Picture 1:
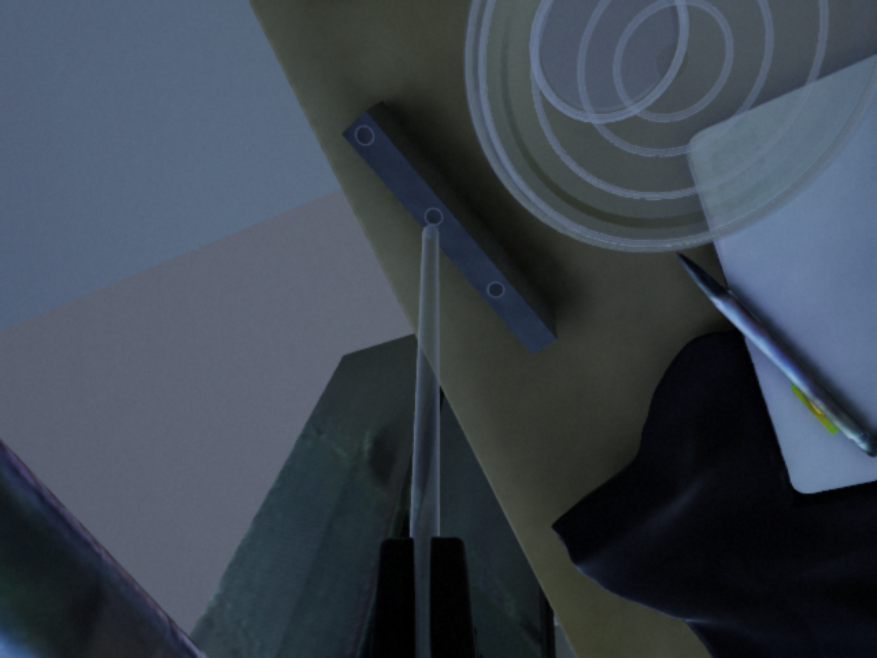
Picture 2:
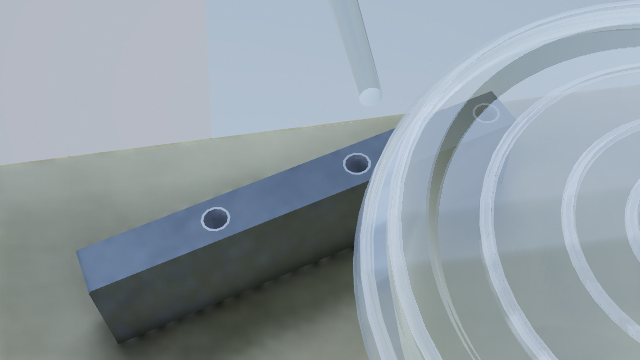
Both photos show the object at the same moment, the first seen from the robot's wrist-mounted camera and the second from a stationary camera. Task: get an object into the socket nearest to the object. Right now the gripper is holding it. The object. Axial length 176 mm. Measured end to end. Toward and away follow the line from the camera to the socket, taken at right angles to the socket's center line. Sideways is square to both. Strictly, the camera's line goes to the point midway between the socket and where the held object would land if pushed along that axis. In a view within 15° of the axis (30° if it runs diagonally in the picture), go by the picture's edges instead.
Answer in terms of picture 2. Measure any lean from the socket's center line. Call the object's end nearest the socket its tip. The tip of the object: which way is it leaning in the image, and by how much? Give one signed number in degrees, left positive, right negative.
-11°
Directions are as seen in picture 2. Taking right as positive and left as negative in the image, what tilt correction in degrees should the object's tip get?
-11°
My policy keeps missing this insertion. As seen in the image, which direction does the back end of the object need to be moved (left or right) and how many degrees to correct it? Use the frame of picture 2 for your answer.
Right, 11 degrees
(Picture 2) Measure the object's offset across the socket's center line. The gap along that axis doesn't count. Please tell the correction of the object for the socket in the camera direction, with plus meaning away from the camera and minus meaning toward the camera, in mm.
+4.3 mm
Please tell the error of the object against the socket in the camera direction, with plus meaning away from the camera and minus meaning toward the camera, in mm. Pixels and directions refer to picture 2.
-4.3 mm
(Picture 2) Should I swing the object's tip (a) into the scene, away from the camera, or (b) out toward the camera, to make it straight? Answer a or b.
b
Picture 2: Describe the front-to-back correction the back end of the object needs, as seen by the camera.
Leaning away from the camera
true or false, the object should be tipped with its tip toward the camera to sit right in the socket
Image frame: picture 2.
true
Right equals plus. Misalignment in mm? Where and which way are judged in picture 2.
3.6 mm
